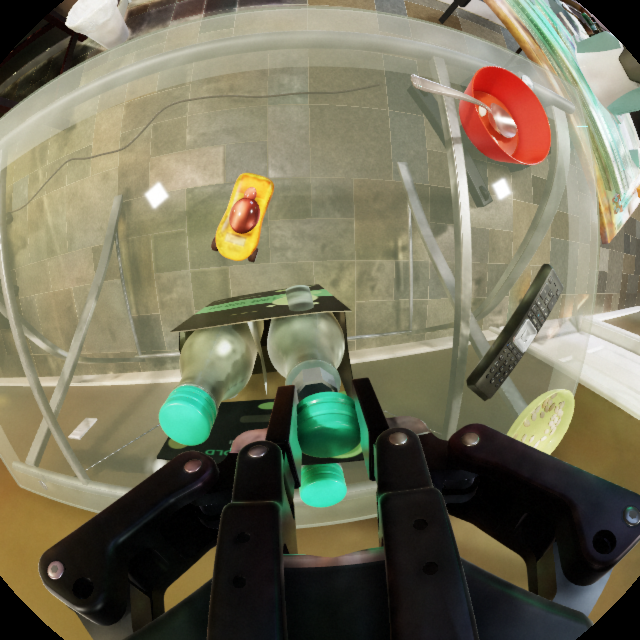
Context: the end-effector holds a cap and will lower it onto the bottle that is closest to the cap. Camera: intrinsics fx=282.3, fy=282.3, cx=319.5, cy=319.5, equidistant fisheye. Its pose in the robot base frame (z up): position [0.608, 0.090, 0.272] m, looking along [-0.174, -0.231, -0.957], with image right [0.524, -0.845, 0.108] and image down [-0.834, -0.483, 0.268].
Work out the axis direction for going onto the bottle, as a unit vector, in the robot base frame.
[0.00, 0.00, -1.00]
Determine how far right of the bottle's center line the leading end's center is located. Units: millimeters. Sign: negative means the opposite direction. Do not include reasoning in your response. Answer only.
3
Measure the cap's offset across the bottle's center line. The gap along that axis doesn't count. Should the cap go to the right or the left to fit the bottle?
It should go to the left.
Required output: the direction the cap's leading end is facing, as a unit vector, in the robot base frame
[0.29, 0.16, -0.94]
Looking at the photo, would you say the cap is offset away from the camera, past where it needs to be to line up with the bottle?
Yes
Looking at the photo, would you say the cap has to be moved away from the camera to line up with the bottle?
No
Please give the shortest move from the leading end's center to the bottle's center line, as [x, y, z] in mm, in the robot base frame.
[0.0, 3.5, 0.0]
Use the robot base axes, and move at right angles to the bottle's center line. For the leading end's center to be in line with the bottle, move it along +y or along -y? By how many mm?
4 mm +y
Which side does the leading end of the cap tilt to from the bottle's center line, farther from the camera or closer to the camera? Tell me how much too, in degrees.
18.8° closer
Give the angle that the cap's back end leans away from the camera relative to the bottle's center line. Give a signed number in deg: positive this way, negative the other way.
18.8
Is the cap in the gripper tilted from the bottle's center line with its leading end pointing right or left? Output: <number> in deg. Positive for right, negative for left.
3.9
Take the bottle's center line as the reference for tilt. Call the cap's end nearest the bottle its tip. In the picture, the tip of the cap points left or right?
right
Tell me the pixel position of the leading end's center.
(325, 411)
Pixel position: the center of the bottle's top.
(316, 400)
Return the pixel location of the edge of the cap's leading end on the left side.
(294, 415)
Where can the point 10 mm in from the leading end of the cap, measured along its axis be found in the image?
(327, 431)
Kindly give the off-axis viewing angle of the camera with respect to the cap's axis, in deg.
53.7
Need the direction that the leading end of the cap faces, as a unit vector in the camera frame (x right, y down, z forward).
[-0.09, -0.57, 0.82]
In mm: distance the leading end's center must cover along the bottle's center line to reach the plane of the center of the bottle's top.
6 mm
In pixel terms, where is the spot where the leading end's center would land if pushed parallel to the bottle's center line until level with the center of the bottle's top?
(323, 403)
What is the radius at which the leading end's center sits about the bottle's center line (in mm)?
4
